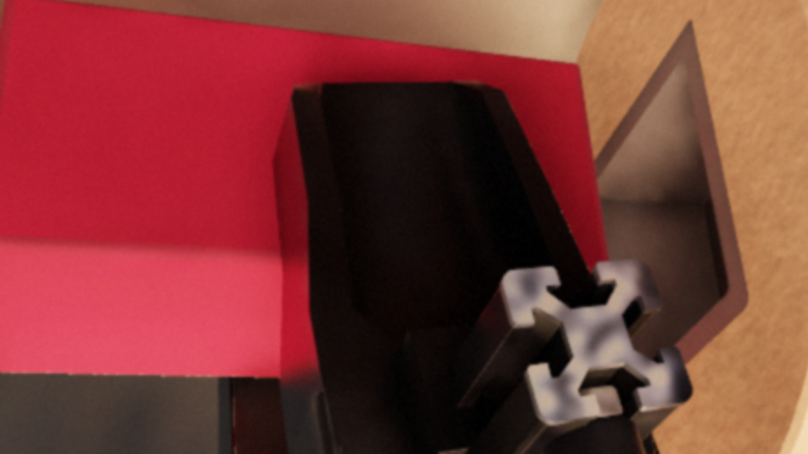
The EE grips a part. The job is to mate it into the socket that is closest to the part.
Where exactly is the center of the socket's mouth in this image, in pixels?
[647, 236]
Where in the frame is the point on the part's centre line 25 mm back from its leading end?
[344, 214]
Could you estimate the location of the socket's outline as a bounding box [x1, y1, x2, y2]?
[586, 55, 730, 405]
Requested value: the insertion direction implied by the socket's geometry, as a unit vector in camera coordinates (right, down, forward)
[0.93, 0.09, 0.35]
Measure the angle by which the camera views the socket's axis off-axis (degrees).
65
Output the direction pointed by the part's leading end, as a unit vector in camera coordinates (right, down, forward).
[0.93, 0.07, 0.36]
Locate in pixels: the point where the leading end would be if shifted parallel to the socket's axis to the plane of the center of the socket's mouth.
[622, 235]
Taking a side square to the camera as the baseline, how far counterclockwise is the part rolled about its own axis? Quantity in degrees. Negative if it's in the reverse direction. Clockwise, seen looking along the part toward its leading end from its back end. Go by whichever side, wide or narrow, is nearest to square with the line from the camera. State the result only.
31
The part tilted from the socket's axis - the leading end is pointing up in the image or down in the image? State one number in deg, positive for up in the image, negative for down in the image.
1
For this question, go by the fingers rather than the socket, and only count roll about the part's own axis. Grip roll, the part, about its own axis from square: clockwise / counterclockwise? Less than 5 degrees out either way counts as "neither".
neither
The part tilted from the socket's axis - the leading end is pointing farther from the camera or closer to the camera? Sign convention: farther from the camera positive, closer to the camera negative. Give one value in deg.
1
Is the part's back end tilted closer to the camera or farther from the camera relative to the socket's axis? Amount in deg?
1 degree closer
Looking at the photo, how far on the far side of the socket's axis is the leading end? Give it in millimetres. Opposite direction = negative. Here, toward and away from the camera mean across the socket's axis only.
7
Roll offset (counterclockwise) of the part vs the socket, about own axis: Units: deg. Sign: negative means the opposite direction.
0
